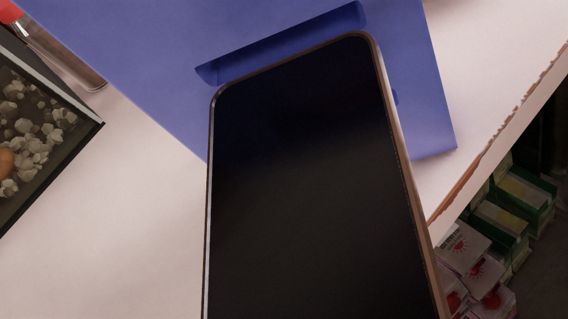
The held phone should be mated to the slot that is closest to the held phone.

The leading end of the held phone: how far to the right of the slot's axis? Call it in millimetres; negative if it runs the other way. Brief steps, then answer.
Leading end at (288, 63), slot at (278, 47)
Gap along the axis ≈ 14.6 mm
Pushed straight in, it lands at (286, 40)
Its miss has a component of 8.7 px right
Scale that way ≈ 2.25 px/mm
Offset = 8.7 / 2.25 = 3.9 mm
Final answer: 3.9

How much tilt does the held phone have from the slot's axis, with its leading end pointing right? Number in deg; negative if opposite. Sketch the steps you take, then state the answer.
Leading end at (288, 63)
50 mm back along its center line: (298, 161)
If it were straight, that would be at (299, 163)
The difference has a component of 1.0 px left
At about 2.77 px/mm, that's 1.0 / 2.77 = 0.4 mm
Its rear end leans asin(0.4 / 50) = 0° that way
Final answer: 0

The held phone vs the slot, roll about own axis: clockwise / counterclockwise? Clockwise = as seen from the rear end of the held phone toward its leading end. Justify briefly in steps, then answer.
Across its leading end, its midline runs from (225, 90) to (360, 34)
Matched to the slot, that would run from (223, 89) to (361, 35)
So it's rolled about 2° counterclockwise
Final answer: Counterclockwise

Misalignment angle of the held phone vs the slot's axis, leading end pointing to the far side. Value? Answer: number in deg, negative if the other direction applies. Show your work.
If it were straight, the held phone would be seen about 45° from end-on
It's seen about 44° from end-on
Its rear end leans 45 - 44 = 1° to the near side, so its leading end points to the far side
Final answer: 1

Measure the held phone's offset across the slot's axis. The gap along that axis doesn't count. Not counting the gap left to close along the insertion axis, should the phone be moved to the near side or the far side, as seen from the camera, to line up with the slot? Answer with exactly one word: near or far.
far
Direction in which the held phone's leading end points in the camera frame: [-0.06, -0.83, 0.56]
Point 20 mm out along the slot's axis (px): (281, 80)
